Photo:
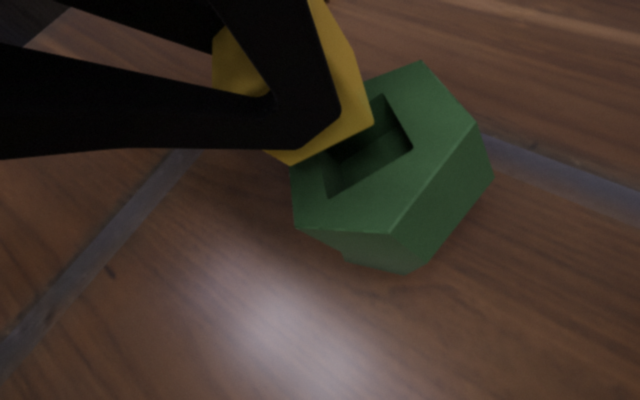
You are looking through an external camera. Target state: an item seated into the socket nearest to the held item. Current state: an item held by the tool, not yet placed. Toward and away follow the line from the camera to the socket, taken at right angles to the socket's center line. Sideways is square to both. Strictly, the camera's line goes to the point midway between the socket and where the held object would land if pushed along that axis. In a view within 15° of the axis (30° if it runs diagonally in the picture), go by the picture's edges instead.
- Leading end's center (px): x=321, y=110
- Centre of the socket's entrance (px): x=356, y=144
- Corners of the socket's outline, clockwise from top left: x=315, y=141, x=382, y=92, x=414, y=148, x=327, y=200
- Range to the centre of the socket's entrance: 8.2 cm
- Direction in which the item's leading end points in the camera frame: [0.53, 0.27, 0.80]
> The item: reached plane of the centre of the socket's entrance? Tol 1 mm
No
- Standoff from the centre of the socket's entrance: 14.2 mm
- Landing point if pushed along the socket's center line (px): x=348, y=139
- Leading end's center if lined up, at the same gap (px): x=328, y=114
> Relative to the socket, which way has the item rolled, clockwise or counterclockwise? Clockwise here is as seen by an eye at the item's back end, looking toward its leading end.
Clockwise
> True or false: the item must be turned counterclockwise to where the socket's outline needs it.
True
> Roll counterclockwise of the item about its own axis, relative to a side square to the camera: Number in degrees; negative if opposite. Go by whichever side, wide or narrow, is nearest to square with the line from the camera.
-24.1
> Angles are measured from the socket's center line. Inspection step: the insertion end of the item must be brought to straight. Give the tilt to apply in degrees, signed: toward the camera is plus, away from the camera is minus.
12.8°
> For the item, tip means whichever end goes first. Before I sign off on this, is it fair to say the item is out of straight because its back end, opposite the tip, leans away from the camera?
No
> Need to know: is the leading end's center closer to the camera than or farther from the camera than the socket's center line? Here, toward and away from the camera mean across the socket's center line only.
Farther
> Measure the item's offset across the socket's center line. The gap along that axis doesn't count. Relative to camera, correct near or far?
Near
